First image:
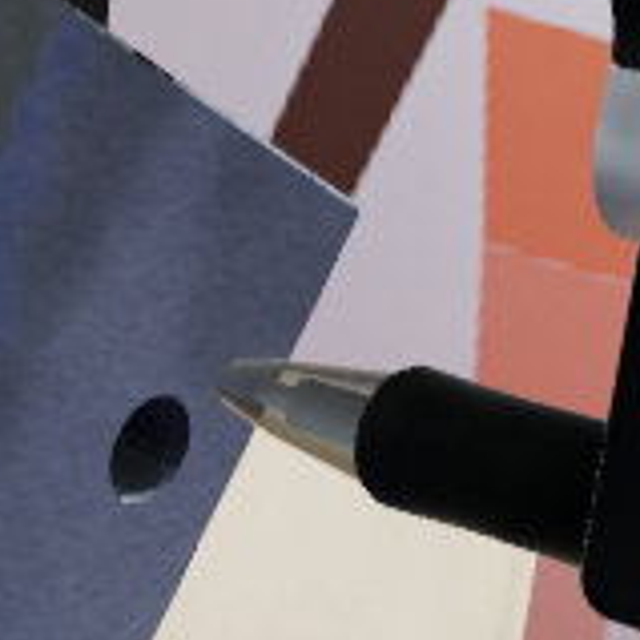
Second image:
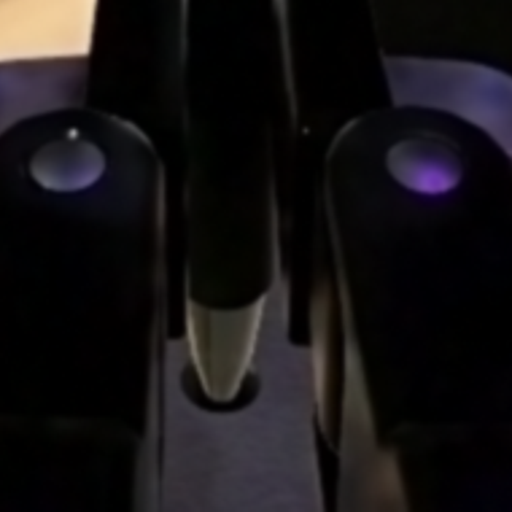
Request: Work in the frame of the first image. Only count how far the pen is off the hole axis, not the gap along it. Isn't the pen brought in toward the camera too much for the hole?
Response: Yes

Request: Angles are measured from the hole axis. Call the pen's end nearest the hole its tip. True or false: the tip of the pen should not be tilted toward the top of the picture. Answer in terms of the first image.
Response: False

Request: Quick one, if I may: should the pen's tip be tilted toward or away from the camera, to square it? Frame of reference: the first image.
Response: Toward

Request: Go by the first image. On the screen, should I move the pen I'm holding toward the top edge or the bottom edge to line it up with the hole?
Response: bottom

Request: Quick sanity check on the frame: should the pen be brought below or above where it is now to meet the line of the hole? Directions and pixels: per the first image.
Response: Below
